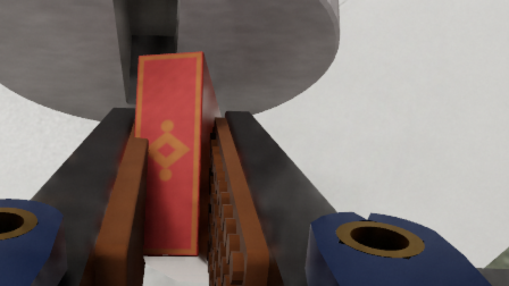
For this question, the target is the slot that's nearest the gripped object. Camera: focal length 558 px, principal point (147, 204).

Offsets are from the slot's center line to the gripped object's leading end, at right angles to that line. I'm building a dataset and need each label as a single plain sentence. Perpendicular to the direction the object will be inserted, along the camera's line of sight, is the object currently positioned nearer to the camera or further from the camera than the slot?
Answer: It is positioned nearer to the camera.

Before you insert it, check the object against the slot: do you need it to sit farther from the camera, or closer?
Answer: Farther

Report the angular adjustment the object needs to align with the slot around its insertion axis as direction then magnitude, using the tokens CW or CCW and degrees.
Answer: CW 12

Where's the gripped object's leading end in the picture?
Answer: (191, 106)

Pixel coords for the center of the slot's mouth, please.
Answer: (148, 61)

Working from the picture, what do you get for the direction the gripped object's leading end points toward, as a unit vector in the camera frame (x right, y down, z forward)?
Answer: [0.05, -0.97, 0.22]

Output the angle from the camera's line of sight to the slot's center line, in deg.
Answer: 62

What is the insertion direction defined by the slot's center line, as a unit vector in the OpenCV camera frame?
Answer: [0.04, -0.97, 0.23]

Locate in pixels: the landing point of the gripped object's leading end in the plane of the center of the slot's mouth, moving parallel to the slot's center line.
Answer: (193, 47)
